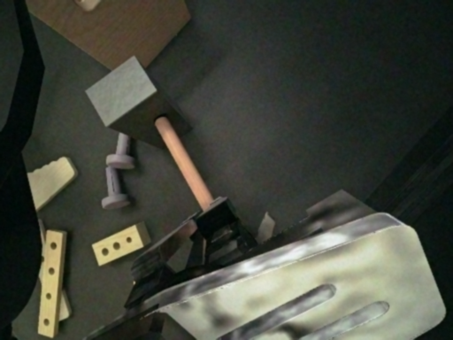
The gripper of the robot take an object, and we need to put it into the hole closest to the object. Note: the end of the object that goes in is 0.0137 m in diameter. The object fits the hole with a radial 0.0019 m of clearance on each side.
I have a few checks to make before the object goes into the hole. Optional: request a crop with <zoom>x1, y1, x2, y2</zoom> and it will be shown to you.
<zoom>120, 80, 220, 180</zoom>
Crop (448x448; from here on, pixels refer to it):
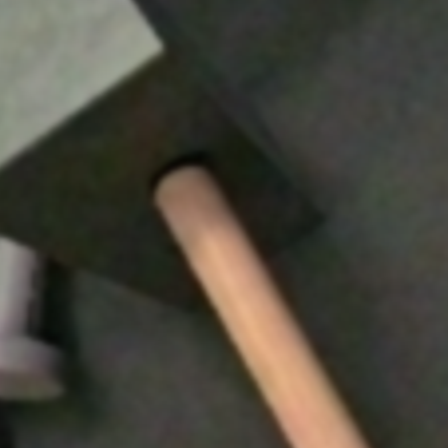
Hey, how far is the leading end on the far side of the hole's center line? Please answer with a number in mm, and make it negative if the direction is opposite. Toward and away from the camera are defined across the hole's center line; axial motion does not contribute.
-2.1
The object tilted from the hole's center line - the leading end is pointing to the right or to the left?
Right
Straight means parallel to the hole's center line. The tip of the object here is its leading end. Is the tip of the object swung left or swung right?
It's swung right.
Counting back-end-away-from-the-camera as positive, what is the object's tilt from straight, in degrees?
-3 degrees
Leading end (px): (182, 183)
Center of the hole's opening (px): (186, 177)
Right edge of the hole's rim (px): (220, 158)
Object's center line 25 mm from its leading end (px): (234, 274)
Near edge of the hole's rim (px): (174, 158)
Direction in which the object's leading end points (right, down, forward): [-0.51, -0.84, 0.18]
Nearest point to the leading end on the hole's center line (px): (190, 184)
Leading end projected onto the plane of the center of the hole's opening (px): (177, 176)
